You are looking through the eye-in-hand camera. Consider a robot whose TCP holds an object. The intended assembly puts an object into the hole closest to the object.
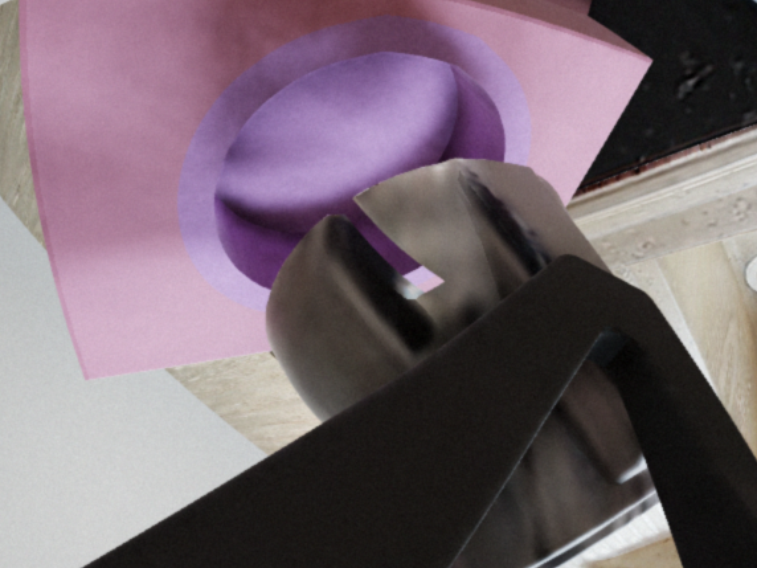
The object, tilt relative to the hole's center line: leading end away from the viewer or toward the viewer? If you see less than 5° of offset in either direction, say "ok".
ok
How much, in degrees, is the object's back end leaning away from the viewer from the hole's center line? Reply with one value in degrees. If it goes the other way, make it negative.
-1
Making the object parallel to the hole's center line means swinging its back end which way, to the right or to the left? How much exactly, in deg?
0°
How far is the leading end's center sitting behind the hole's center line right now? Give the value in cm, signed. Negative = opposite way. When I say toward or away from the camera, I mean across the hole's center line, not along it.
0.44
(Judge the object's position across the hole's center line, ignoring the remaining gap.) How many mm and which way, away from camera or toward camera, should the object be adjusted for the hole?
4.4 mm toward the camera.
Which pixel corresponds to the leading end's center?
[426, 286]
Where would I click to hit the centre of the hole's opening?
[371, 192]
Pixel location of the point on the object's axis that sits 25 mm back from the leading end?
[486, 389]
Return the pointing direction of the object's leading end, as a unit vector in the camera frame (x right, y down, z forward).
[-0.46, -0.73, 0.51]
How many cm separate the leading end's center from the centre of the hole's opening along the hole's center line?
2.61 cm
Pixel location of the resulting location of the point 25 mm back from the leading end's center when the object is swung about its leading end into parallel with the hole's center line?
[488, 389]
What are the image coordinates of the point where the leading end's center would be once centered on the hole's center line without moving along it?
[419, 275]
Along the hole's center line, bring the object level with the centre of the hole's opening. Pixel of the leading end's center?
[378, 203]
